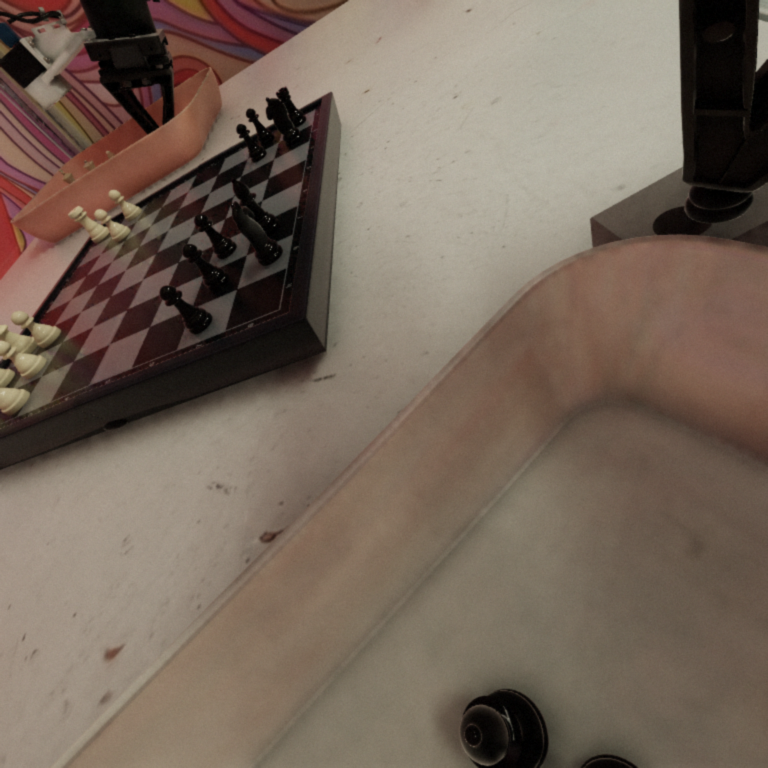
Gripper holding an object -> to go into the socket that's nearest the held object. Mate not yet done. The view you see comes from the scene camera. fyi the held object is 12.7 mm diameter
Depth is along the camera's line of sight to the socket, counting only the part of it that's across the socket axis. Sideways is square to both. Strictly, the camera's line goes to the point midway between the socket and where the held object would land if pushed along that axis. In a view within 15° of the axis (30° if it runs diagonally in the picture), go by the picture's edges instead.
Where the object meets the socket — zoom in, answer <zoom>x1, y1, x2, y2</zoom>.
<zoom>598, 150, 768, 320</zoom>
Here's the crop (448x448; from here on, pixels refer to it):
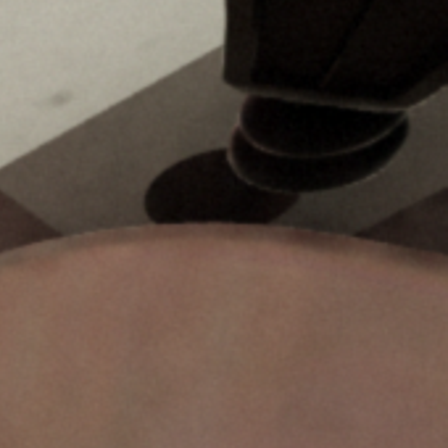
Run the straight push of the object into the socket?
No. Swing the object's top 2 degrees left, pivoting on its bottom. Move the object 7 mm left and 6 mm away from the camera. Then push it straight in.
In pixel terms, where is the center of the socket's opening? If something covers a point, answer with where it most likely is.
(222, 190)
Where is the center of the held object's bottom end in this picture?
(313, 150)
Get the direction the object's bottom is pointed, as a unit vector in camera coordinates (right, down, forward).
[0.38, 0.57, 0.73]
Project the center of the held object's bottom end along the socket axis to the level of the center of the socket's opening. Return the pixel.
(300, 227)
